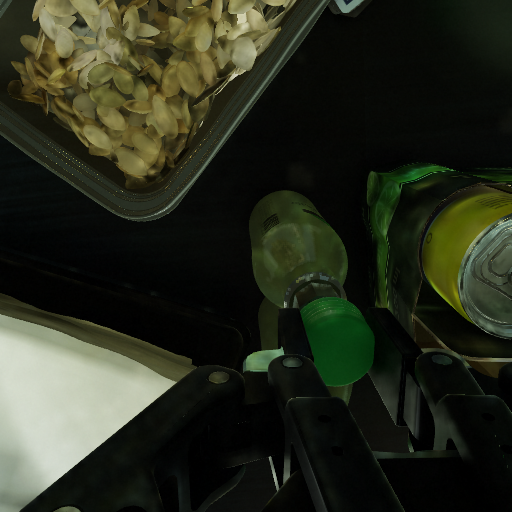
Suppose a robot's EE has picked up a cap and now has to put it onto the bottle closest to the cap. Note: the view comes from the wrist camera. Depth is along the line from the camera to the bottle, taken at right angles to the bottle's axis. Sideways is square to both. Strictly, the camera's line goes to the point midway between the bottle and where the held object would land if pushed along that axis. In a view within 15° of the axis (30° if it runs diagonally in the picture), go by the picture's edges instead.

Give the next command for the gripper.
Swing the cap's rear end 2° away from the viewer, pivoting on its leading end. Move the cap 1.7 mm away from the viewer. Then push it straight on.

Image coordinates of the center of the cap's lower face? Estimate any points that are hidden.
[327, 330]

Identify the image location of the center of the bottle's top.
[322, 320]

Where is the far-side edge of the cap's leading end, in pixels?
[340, 360]

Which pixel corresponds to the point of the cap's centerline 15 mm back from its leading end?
[336, 348]

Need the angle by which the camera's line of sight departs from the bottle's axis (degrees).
26°

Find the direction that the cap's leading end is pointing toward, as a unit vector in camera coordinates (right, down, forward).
[-0.04, -0.24, 0.97]

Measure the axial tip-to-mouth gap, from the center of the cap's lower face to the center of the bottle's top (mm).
12.1 mm

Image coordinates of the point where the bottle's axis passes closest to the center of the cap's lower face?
[328, 334]

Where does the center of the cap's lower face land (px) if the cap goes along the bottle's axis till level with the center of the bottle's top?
[322, 316]
